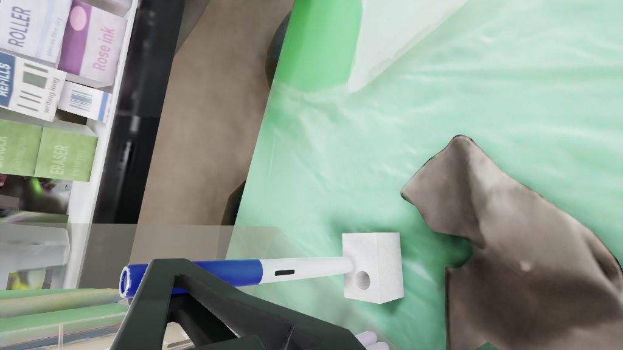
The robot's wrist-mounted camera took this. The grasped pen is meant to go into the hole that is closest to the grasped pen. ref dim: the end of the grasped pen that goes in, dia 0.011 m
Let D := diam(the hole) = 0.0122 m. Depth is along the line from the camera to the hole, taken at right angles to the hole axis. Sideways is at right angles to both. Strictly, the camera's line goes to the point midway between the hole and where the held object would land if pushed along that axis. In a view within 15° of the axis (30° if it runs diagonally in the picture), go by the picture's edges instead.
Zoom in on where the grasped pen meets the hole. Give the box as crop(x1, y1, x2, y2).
crop(300, 210, 400, 310)
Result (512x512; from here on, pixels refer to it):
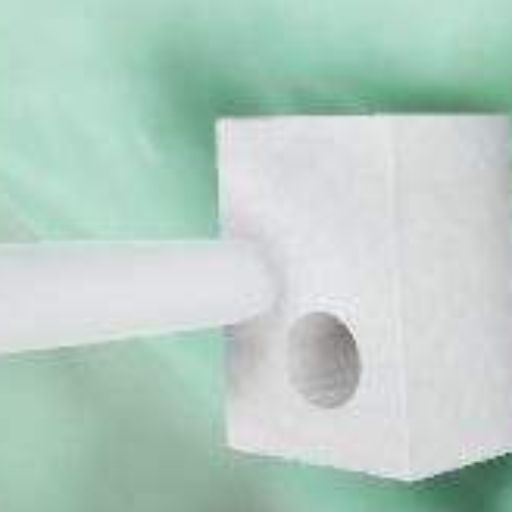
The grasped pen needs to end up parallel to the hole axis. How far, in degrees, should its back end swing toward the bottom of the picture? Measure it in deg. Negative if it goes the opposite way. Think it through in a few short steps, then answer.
Leading end at (257, 278)
30 mm back along its center line: (109, 290)
If it were straight, that would be at (103, 297)
The difference has a component of 6.0 px toward the top of the picture
At about 8.53 px/mm, that's 6.0 / 8.53 = 0.7 mm
Its back end leans asin(0.7 / 30) = 1° that way, so its leading end points toward the bottom of the picture
Answer: 1
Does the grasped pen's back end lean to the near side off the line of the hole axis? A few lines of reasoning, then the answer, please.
If it were straight, the grasped pen would be seen about 39° from end-on
It's seen about 37° from end-on
Its back end leans 39 - 37 = 2° to the near side, so its leading end points to the far side
Answer: Yes
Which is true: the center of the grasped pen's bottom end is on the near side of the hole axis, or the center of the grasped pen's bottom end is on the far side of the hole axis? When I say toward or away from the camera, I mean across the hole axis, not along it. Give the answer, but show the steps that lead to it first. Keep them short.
Leading end at (257, 278), hole at (322, 359)
Gap along the axis ≈ 1.4 mm
Pushed straight in, it lands at (263, 277)
Its miss has a component of 42.4 px to the far side
Scale that way ≈ 5.84 px/mm
Offset = 42.4 / 5.84 = 7.3 mm
Answer: Far side
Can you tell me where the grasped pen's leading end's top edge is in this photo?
(251, 244)
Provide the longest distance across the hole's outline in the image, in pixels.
100
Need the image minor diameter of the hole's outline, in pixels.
74
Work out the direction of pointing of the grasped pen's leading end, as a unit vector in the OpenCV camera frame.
[0.70, 0.17, 0.70]
